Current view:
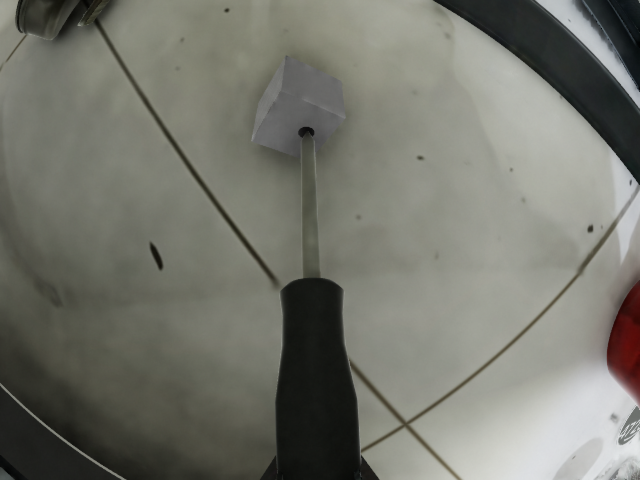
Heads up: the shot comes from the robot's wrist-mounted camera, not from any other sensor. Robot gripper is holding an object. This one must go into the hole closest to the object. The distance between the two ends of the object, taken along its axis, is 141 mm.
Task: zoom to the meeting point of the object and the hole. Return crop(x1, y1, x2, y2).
crop(260, 100, 360, 200)
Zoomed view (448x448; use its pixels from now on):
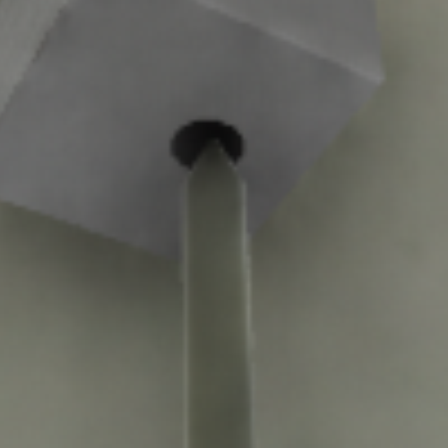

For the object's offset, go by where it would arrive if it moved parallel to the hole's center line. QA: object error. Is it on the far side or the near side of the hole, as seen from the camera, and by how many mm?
Near side, 2 mm

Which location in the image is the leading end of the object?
(213, 144)

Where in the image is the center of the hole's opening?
(207, 146)

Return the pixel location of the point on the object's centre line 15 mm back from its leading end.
(215, 268)

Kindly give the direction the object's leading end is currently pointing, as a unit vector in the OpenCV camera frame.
[-0.04, -0.86, 0.51]

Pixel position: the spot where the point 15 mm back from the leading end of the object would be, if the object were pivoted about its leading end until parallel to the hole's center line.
(211, 273)

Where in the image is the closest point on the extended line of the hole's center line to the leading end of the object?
(207, 160)

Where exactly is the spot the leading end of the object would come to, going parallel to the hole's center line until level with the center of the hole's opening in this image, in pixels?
(213, 130)
